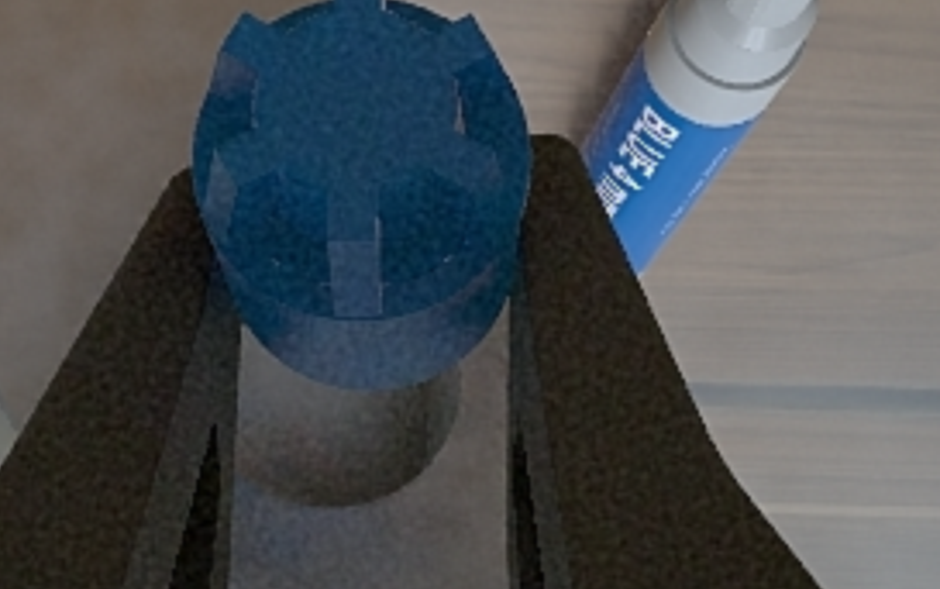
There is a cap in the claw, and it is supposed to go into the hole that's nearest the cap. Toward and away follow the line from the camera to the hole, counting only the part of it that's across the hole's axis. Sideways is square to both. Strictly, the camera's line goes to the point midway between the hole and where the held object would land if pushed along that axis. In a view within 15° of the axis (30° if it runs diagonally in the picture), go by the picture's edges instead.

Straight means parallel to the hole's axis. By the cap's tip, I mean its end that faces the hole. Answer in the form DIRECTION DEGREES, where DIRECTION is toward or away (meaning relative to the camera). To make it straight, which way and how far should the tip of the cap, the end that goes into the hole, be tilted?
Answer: toward 6

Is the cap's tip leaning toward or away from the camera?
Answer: It's leaning away from the camera.

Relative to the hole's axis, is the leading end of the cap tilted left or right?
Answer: right

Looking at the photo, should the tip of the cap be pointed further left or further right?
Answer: It should be pointed further left.

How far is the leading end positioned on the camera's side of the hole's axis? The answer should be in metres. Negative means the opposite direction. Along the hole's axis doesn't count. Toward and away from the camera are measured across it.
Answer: -0.0001

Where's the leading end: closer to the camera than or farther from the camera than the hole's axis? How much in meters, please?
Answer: farther, 0.0001 m
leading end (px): x=370, y=249
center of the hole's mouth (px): x=327, y=373
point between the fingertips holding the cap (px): x=373, y=215
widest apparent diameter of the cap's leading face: 291 px
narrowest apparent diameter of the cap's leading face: 280 px
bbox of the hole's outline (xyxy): [191, 244, 460, 507]
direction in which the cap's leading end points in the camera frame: [0.05, 0.32, 0.95]
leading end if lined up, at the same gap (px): x=374, y=252
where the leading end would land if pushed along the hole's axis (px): x=323, y=370
